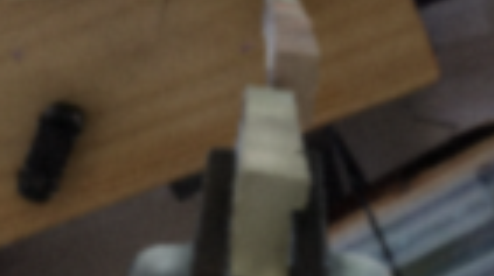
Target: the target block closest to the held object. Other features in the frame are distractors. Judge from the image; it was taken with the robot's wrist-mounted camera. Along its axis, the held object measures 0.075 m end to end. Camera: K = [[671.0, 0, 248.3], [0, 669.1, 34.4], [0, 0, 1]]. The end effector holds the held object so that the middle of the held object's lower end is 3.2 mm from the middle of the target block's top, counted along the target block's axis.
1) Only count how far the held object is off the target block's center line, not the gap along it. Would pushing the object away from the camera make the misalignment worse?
Yes
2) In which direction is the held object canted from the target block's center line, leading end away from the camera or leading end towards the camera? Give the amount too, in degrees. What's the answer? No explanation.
0.9° away
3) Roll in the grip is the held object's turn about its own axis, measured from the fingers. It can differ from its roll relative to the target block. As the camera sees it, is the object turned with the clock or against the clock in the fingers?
with
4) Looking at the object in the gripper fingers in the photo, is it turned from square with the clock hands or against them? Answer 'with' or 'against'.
with
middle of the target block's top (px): x=293, y=90
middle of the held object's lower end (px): x=263, y=124
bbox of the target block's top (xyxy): [266, 50, 321, 130]
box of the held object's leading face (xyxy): [234, 84, 292, 164]
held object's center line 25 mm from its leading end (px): x=263, y=151
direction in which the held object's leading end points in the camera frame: [0.02, -0.17, 0.99]
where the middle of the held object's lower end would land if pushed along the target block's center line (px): x=263, y=121
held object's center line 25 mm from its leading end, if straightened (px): x=262, y=152
